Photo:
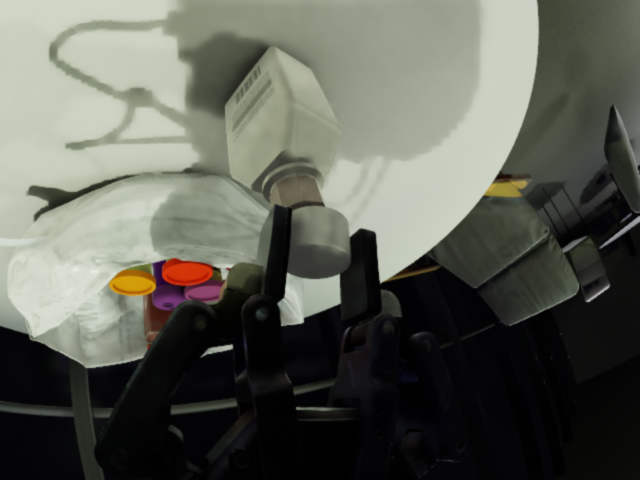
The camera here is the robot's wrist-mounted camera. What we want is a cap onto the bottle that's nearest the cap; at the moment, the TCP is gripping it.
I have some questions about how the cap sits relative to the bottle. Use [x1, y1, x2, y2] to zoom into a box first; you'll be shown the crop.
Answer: [270, 150, 410, 290]
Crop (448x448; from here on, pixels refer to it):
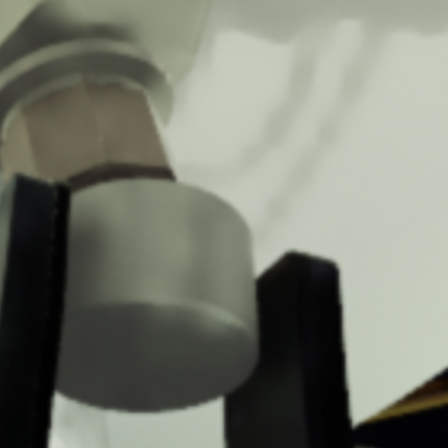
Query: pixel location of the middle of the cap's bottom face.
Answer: [143, 250]
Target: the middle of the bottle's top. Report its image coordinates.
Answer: [103, 217]
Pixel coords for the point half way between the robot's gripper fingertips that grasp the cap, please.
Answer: [153, 242]
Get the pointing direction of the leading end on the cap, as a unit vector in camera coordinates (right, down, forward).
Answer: [-0.01, -0.83, 0.56]
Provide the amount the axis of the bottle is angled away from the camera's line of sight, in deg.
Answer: 58
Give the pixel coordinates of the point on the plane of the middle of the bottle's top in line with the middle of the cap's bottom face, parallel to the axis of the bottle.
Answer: [132, 212]
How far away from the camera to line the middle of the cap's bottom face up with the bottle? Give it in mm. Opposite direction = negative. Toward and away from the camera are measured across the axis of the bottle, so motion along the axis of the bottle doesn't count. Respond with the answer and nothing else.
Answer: -1
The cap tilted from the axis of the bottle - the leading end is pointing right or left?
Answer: right
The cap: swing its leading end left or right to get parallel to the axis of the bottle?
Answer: left
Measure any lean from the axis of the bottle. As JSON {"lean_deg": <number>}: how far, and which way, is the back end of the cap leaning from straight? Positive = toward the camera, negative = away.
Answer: {"lean_deg": 8}
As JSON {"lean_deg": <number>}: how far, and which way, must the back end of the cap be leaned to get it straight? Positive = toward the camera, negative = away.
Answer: {"lean_deg": -8}
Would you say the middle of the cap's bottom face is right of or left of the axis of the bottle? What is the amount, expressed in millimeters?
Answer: 4 mm right
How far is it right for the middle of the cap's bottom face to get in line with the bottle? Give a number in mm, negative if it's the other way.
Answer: -4
